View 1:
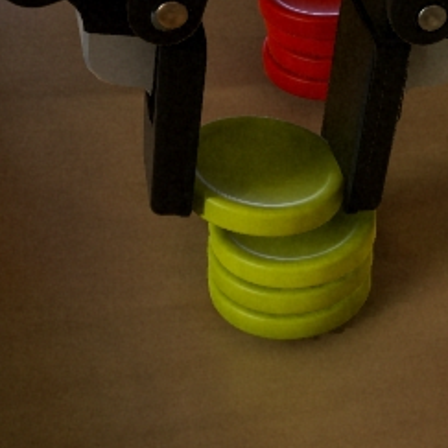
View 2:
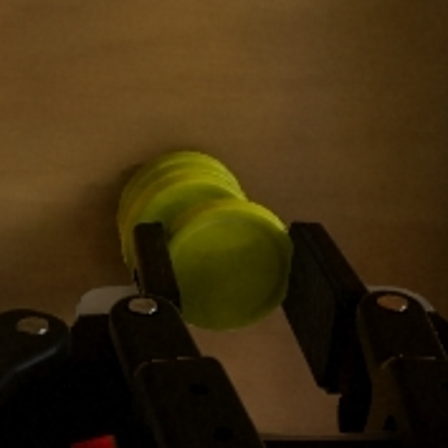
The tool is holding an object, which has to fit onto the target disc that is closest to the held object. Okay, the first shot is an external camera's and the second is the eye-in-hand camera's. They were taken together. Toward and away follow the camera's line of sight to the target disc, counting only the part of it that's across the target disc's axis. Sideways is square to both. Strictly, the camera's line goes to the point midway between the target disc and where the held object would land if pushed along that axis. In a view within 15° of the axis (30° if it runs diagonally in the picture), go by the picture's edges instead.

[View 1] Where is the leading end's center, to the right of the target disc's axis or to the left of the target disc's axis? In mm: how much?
left, 5.8 mm
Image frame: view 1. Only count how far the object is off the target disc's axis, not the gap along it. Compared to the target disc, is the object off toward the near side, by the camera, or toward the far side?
Toward the far side, 1.3 mm.
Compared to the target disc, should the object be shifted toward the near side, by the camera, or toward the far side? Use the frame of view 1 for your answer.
Toward the near side, 1.3 mm.
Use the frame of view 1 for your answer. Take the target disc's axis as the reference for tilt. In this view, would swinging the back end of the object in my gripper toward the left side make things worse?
No
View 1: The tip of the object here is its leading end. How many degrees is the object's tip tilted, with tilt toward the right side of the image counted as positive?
-10°
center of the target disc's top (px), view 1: (292, 212)
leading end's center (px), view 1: (259, 186)
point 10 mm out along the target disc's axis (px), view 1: (289, 170)
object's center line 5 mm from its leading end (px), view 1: (262, 164)
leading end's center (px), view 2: (222, 261)
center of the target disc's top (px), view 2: (192, 244)
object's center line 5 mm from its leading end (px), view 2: (226, 271)
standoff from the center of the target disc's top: 5.9 mm
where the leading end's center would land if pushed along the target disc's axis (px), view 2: (214, 250)
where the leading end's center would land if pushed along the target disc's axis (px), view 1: (261, 210)
